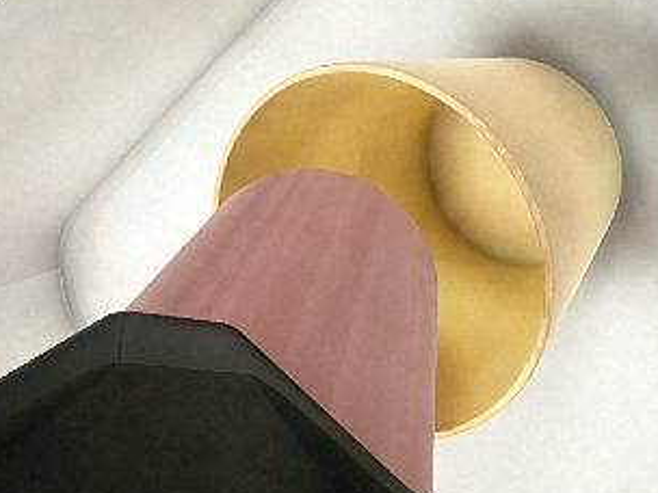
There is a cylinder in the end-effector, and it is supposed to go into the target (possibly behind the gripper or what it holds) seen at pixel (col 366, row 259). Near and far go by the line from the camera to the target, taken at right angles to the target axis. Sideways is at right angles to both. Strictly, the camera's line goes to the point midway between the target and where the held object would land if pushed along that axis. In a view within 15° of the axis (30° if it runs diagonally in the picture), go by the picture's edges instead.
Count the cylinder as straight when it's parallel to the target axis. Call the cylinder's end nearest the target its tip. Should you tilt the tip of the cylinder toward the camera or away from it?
toward

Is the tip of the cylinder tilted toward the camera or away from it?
away

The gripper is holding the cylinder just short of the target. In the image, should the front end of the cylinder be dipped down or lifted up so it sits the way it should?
down
